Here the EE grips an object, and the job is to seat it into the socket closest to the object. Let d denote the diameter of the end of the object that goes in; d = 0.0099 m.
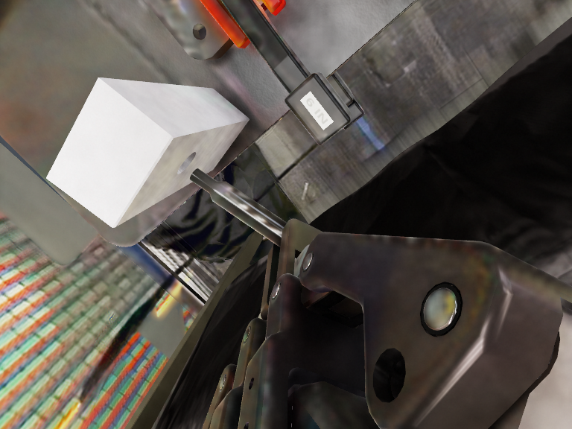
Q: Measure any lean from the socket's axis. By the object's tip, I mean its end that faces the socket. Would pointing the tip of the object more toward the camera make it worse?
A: No

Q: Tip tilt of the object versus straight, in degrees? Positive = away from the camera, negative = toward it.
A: +9.9°

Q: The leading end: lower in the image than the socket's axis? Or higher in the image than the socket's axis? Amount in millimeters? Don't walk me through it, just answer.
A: Lower, 2 mm

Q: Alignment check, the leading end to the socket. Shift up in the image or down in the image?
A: Up

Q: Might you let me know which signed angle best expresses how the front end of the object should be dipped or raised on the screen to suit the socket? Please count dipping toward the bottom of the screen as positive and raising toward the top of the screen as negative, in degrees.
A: -4.1°

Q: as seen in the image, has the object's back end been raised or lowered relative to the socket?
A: it's been raised.

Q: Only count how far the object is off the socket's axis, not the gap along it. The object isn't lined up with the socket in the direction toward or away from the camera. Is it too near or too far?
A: Too far

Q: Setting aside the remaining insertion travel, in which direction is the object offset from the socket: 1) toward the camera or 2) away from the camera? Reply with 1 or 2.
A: 2

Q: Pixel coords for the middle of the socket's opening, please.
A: (186, 163)

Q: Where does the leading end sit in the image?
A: (194, 174)

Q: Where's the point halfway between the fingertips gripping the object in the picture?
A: (300, 244)

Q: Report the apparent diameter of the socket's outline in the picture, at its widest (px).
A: 28 px

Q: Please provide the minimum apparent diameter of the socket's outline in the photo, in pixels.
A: 6 px

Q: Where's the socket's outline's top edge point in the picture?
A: (195, 152)

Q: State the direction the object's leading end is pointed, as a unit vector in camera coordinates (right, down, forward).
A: [-0.83, -0.56, 0.06]

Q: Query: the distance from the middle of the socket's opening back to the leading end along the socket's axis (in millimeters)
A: 5 mm

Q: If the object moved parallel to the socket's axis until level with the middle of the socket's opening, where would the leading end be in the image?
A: (185, 167)

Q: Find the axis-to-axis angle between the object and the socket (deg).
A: 10.7°
